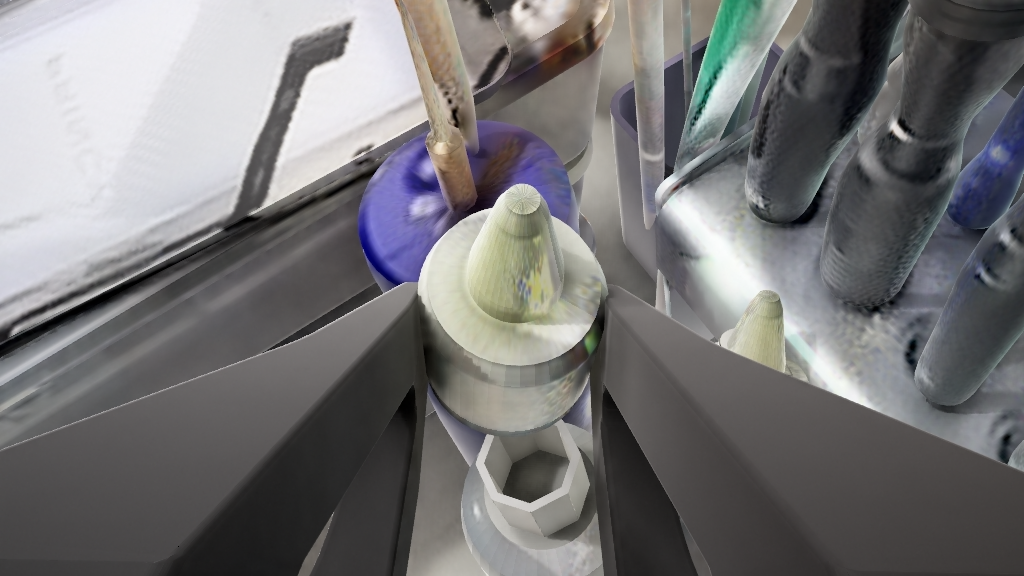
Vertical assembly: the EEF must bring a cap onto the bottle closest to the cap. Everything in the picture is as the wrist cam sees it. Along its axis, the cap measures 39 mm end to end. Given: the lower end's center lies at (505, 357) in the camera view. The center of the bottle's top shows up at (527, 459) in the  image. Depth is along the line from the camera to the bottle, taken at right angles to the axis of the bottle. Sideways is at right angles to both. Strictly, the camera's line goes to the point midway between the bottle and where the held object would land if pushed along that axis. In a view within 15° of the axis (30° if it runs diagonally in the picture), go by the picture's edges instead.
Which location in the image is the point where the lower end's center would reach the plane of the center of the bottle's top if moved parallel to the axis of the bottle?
(542, 445)

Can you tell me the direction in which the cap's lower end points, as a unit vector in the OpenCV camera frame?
[-0.03, 0.47, 0.88]

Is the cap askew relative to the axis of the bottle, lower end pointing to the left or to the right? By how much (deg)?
9.8° left

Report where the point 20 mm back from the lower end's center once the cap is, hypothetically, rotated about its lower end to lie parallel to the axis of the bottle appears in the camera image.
(476, 287)

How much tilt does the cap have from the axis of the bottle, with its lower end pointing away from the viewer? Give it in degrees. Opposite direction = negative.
5.0

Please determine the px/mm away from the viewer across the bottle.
5.6

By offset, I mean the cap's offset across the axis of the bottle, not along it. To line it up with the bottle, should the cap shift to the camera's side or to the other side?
the camera's side

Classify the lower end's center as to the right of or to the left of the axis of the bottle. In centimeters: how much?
0.3 cm right

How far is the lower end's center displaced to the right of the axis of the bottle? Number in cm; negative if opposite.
0.3

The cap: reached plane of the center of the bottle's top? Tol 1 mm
no
